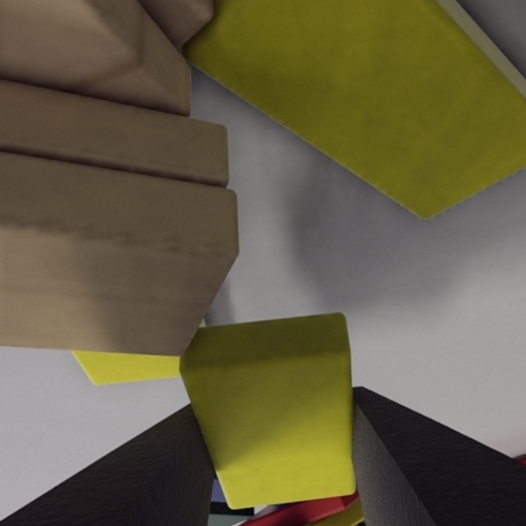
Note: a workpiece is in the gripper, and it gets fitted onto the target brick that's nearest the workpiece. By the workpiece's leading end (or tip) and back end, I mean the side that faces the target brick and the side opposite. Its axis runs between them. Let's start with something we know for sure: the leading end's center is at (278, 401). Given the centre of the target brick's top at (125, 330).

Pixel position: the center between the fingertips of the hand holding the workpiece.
(281, 420)
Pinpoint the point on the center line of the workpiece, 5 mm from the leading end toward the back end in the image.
(280, 431)
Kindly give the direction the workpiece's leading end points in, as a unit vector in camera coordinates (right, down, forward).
[-0.12, -0.72, 0.69]
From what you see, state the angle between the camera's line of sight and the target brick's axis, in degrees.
64 degrees
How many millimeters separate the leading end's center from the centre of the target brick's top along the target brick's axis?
14 mm
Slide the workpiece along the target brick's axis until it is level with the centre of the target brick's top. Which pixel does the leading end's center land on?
(273, 319)
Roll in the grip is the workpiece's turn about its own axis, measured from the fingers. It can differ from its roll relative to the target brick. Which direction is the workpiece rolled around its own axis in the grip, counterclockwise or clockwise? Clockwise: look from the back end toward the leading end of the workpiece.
counterclockwise
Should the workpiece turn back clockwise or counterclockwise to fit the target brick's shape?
clockwise
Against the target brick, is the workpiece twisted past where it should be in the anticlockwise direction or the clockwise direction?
anticlockwise
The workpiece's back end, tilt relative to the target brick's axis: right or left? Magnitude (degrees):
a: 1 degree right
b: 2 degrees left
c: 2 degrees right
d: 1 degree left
b
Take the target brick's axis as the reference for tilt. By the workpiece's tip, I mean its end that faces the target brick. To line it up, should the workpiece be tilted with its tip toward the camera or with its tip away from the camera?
Tilt it 10° with its tip toward the camera.
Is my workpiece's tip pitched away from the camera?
Yes.
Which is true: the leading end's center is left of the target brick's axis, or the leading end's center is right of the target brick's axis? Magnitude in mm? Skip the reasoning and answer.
right, 23 mm
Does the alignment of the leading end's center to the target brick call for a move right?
no
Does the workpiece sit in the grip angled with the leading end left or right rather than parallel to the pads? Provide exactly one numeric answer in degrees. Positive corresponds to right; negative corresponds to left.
0
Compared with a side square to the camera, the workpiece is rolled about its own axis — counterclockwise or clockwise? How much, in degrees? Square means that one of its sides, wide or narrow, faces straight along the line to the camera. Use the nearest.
counterclockwise, 4 degrees
